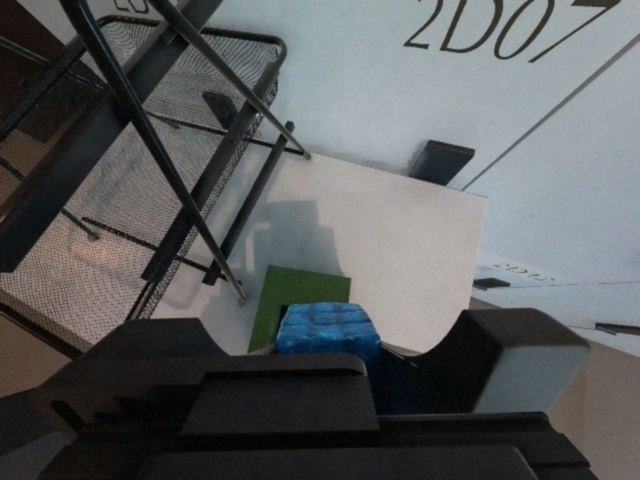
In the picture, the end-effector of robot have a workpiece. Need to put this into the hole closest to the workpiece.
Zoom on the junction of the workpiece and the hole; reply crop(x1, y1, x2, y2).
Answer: crop(220, 240, 440, 460)
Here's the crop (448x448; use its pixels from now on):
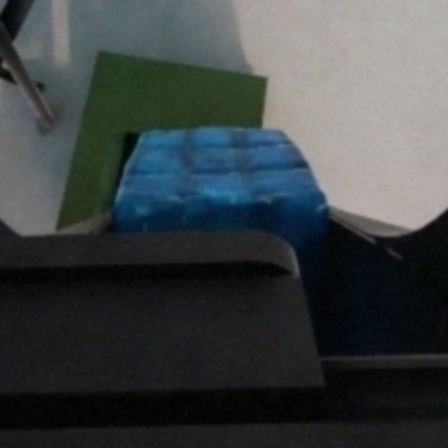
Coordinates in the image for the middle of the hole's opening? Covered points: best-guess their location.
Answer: (158, 203)
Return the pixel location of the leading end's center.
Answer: (215, 197)
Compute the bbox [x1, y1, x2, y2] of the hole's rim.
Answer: [81, 127, 232, 291]
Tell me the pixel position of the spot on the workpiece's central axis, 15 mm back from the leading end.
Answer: (216, 216)
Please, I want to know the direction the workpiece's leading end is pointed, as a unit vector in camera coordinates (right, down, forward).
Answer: [0.00, 0.03, 1.00]
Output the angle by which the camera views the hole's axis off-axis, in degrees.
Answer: 15.6
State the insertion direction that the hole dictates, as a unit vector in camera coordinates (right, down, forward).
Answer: [0.09, 0.29, 0.95]
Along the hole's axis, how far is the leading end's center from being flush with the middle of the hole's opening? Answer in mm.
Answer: Can't tell exactly from this far: probably 25 to 48 mm. A closer look would settle it.
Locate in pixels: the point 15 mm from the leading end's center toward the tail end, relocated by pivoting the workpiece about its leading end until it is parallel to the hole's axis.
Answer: (212, 205)
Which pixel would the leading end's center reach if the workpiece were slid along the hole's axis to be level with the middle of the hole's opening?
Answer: (219, 182)
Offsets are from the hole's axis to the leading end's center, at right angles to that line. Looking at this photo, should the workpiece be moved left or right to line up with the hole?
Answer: It should be moved left.
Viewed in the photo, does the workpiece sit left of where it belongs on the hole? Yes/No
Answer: No
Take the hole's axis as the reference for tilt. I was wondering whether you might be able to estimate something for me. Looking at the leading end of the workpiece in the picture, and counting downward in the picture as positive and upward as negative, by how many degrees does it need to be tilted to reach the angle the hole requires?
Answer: +15.3°
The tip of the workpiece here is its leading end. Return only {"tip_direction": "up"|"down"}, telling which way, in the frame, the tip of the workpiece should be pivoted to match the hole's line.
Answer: {"tip_direction": "down"}
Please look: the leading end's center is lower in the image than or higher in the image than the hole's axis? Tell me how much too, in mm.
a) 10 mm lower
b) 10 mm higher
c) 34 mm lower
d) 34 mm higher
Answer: b
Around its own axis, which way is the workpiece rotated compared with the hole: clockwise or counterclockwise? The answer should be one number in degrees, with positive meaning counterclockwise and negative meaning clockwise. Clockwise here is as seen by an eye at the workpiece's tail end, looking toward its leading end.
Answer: +10.4
